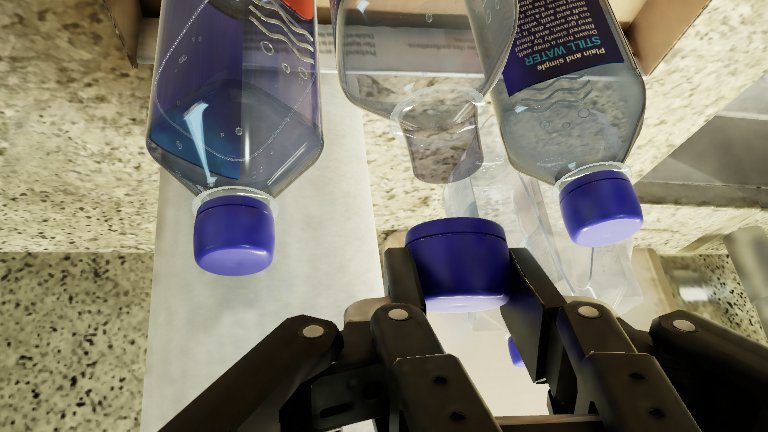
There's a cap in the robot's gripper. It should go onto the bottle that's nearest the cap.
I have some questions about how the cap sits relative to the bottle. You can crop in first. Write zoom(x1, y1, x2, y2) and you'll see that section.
zoom(300, 110, 550, 360)
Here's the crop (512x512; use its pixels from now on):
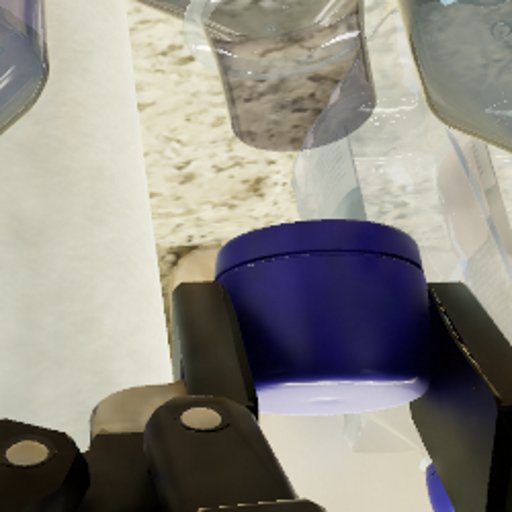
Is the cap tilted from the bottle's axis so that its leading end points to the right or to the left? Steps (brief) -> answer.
Leading end at (316, 249)
20 mm back along its center line: (324, 387)
If it were straight, that would be at (341, 379)
The difference has a component of 19.0 px to the left
At about 7.29 px/mm, that's 19.0 / 7.29 = 2.6 mm
Its tail end leans asin(2.6 / 20) = 7° that way, so its leading end points to the right
Final answer: Right
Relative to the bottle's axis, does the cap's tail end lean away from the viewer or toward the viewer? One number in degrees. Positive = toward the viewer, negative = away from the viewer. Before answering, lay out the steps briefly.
If it were straight, the cap would be seen about 65° from end-on
It's seen about 73° from end-on
Its tail end leans 73 - 65 = 8° away from the viewer, so its leading end points toward the viewer
Final answer: -8
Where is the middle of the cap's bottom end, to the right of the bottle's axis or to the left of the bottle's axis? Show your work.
Leading end at (316, 249), bottle at (303, 113)
Gap along the axis ≈ 24.7 mm
Pushed straight on, it lands at (287, 108)
Its miss has a component of 14.3 px to the left
Scale that way ≈ 6.48 px/mm
Offset = 14.3 / 6.48 = 2.2 mm
Final answer: Left
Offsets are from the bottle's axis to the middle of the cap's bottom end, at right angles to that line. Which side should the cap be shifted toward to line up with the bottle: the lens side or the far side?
the far side
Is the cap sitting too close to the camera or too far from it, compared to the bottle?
Too close
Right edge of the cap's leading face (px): (418, 242)
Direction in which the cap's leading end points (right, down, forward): [-0.02, -0.95, 0.32]
